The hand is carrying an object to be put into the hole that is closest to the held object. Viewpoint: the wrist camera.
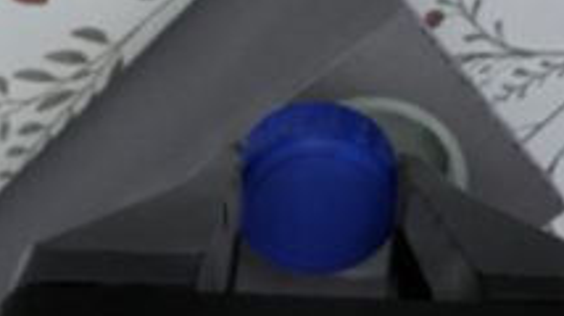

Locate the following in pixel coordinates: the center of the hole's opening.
(365, 191)
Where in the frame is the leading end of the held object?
(316, 173)
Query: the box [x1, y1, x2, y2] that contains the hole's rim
[274, 108, 455, 268]
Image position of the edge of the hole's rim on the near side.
(349, 110)
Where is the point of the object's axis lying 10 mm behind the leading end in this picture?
(316, 203)
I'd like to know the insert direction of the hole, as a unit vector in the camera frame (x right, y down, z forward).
[-0.06, -0.43, 0.90]
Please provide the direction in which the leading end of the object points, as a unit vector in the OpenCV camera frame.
[0.02, -0.50, 0.87]
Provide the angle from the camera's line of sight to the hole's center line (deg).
30
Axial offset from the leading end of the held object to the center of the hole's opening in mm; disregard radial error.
2.7 mm
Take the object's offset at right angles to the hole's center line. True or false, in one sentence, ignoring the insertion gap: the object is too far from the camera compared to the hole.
False, it is not too far from the camera.
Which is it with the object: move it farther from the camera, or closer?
Move it farther from the camera, 7.4 mm.
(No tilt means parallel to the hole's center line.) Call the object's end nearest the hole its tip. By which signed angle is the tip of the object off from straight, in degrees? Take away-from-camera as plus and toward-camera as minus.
-3°
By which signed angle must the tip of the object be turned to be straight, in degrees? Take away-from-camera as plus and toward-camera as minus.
+3°
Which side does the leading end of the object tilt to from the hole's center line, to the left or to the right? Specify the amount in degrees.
6° right
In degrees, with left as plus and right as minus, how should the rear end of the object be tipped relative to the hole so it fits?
-6°
